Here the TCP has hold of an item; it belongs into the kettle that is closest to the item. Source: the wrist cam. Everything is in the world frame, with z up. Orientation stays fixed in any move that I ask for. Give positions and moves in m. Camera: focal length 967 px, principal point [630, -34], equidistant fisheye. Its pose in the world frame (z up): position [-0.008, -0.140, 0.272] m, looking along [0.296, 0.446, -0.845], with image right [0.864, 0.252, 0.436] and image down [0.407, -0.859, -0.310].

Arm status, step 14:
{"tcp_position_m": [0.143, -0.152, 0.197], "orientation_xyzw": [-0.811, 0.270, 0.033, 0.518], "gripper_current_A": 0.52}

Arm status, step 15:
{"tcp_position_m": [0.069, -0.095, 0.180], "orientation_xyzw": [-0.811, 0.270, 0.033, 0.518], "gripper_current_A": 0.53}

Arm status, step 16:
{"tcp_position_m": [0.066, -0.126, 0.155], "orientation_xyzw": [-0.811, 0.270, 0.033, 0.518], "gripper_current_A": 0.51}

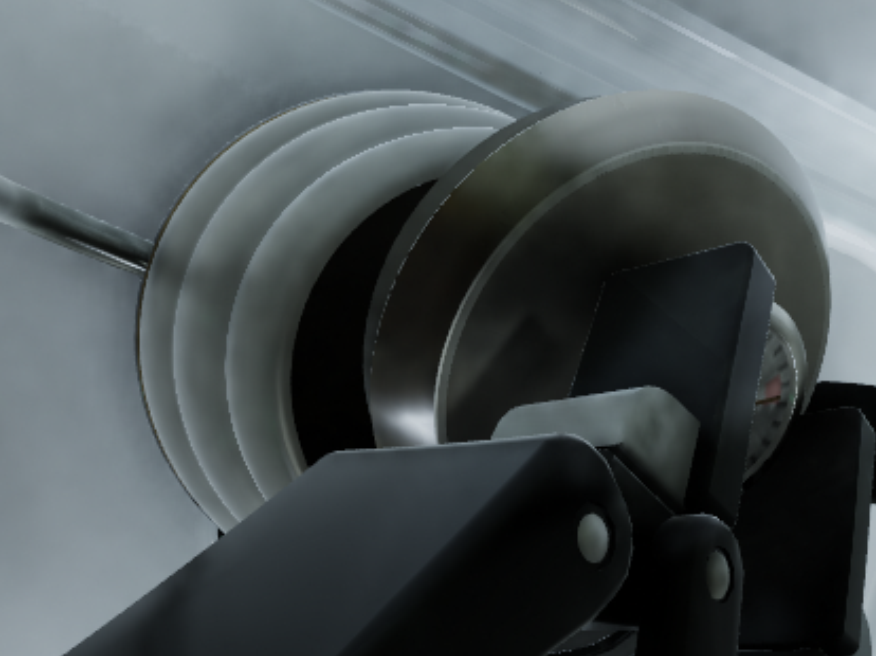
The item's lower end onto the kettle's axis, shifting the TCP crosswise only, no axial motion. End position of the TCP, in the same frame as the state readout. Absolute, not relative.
[0.063, -0.138, 0.155]

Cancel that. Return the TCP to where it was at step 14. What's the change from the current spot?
[0.077, -0.026, 0.042]

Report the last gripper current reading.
0.51 A
